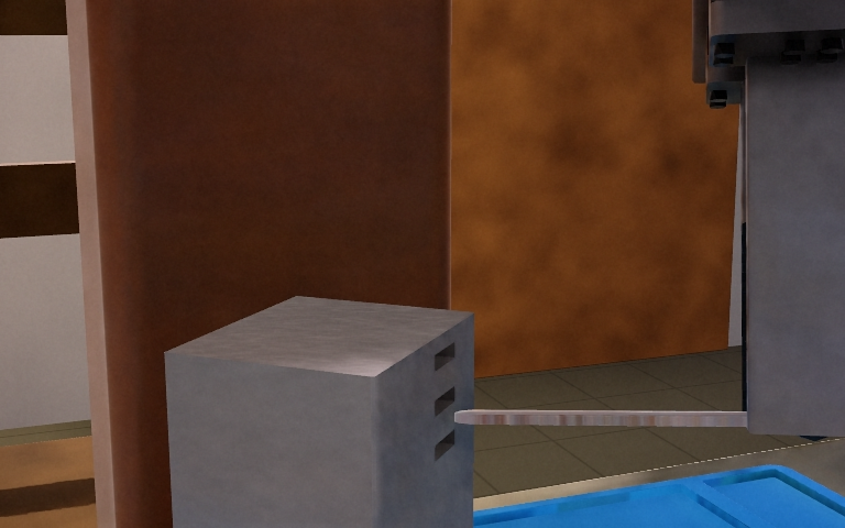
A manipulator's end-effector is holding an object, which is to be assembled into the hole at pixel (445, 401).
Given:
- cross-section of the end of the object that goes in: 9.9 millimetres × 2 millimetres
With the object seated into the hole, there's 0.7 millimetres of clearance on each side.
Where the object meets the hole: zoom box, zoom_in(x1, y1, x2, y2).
zoom_in(430, 338, 620, 528)
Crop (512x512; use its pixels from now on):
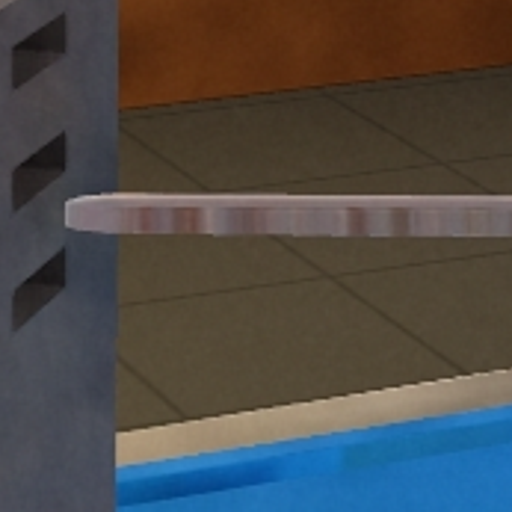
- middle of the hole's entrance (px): (40,170)
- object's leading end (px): (66,212)
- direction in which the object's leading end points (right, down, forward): [-0.97, 0.02, 0.23]
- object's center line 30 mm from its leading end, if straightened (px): (441,260)
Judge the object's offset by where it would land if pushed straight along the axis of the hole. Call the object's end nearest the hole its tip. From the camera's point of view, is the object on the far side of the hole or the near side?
The far side
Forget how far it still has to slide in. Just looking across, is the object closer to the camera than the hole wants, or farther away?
farther away
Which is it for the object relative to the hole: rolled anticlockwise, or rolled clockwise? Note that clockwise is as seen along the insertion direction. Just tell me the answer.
clockwise
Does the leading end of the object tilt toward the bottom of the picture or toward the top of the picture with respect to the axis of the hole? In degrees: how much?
down, 6.7°
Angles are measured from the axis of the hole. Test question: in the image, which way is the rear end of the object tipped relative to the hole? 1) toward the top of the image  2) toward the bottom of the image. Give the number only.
1
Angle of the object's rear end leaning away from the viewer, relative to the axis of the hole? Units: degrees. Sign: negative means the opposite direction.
8.3
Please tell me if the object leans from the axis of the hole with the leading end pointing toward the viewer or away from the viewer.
toward
